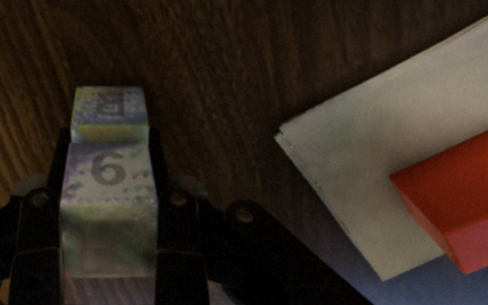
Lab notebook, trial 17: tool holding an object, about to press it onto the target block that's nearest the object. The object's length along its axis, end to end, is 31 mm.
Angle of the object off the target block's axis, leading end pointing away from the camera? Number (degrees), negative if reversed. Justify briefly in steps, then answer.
Leading end at [108, 173]
30 mm back along its center line: [109, 240]
If it were straight, that would be at [110, 246]
The difference has a component of 5.0 px closer to the camera
At about 2.37 px/mm, that's 5.0 / 2.37 = 2.1 mm
Its tail end leans asin(2.1 / 30) = 4° that way, so its leading end points farther from the camera
Answer: 4
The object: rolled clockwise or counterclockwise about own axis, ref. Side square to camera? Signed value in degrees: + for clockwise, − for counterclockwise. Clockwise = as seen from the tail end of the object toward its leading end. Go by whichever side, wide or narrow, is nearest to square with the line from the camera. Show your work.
Across its leading end, its midline runs from [70, 174] to [147, 173]
Square to the camera, that would run from [70, 173] to [147, 173]
So it's rolled about 1° counterclockwise
Answer: -1
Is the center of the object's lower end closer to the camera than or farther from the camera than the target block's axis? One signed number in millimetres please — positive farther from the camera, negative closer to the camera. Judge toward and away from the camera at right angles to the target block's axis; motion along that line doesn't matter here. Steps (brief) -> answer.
Leading end at [108, 173], target block at [110, 158]
Gap along the axis ≈ 1.5 mm
Pushed straight on, it lands at [108, 170]
Its miss has a component of 12.5 px farther from the camera
Scale that way ≈ 2.07 px/mm
Offset = 12.5 / 2.07 = 6.0 mm
Answer: 6.0
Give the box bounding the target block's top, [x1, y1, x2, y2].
[70, 125, 149, 188]
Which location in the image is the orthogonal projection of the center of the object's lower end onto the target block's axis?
[110, 161]
